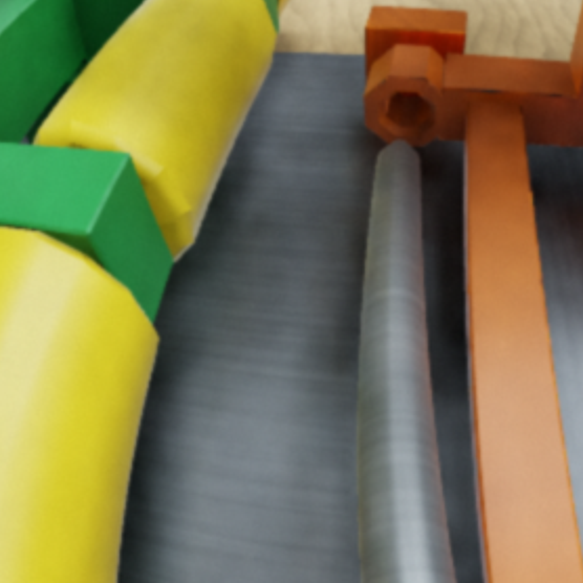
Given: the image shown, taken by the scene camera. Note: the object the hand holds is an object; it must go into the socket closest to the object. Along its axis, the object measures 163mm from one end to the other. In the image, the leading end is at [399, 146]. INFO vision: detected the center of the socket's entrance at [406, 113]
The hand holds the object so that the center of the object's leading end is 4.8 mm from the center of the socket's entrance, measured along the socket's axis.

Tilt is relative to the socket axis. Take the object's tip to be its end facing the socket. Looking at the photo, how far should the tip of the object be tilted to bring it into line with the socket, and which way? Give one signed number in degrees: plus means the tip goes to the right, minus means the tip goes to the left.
1.9°

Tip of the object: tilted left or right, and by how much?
Left by 1.9°

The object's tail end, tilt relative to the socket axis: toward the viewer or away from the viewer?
Toward

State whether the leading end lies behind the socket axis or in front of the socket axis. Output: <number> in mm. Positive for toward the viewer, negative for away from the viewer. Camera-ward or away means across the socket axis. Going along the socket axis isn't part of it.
-2
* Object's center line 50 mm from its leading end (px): [397, 455]
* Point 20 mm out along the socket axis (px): [393, 214]
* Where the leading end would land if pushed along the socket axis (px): [402, 125]
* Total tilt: 15.1°
